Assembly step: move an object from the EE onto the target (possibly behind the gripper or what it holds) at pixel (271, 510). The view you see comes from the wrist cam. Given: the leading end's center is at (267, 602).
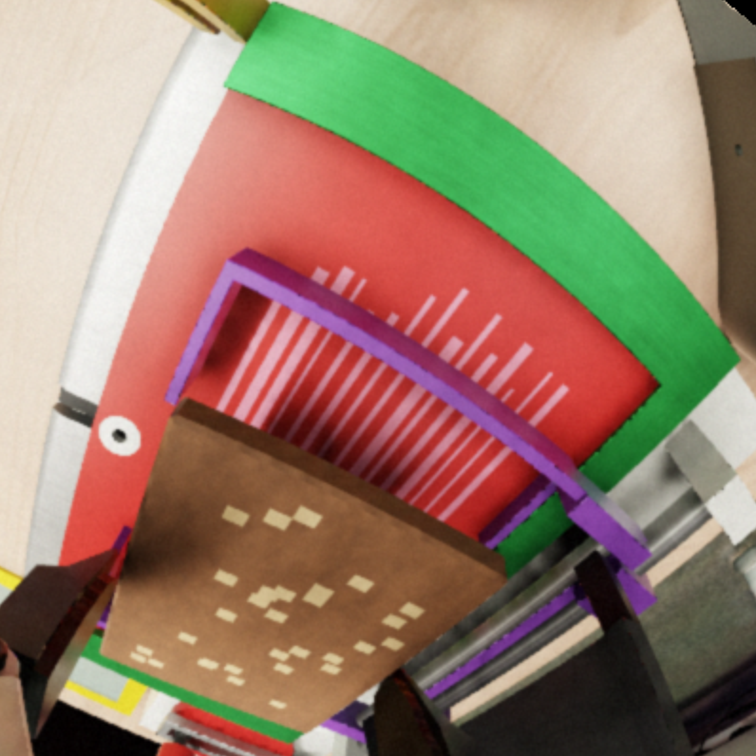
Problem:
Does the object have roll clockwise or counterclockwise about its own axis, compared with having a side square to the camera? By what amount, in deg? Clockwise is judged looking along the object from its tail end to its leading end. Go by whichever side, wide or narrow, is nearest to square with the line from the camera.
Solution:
Clockwise, 14.4°

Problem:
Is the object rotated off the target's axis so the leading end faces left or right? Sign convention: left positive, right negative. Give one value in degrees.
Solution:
0.0

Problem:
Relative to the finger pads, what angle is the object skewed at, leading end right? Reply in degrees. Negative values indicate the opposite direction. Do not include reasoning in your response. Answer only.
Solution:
0.0

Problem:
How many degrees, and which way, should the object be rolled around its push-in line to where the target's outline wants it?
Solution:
2.7° clockwise.

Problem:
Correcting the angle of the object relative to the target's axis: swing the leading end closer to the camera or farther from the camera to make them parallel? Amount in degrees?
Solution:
Farther, 3.2°

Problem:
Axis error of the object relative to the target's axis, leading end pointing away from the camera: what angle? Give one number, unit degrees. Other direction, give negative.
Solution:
-3.2

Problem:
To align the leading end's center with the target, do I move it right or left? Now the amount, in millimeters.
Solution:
Left, 6.1 mm

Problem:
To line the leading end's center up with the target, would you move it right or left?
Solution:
Left
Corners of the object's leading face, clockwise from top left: (184, 392), (506, 554), (311, 713), (107, 633)
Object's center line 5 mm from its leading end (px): (264, 617)
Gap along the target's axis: 39.9 mm
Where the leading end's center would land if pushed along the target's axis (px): (289, 514)
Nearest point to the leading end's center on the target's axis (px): (245, 598)
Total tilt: 3.2°
